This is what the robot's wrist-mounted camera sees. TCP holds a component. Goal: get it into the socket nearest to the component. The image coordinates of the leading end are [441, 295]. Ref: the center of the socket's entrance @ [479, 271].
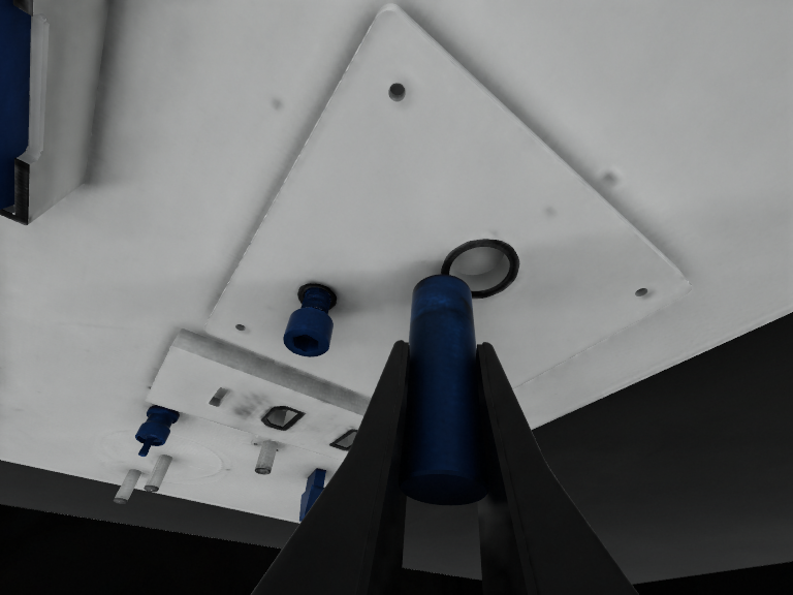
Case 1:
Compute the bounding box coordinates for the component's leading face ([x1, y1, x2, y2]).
[412, 272, 471, 315]
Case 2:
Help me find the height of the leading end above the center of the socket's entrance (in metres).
0.0087 m
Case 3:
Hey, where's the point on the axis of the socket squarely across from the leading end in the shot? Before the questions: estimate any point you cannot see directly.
[484, 292]
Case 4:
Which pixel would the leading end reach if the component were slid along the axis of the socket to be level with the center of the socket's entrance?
[439, 274]
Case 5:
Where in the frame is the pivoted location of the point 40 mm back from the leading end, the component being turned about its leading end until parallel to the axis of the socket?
[454, 438]
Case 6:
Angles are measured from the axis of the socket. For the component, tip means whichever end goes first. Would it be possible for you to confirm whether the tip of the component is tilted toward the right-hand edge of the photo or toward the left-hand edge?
It is tilted toward the right-hand edge.
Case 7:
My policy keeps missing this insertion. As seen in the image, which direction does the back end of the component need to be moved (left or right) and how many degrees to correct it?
Right, 3 degrees
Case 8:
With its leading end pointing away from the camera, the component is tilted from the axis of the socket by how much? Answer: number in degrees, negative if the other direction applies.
1
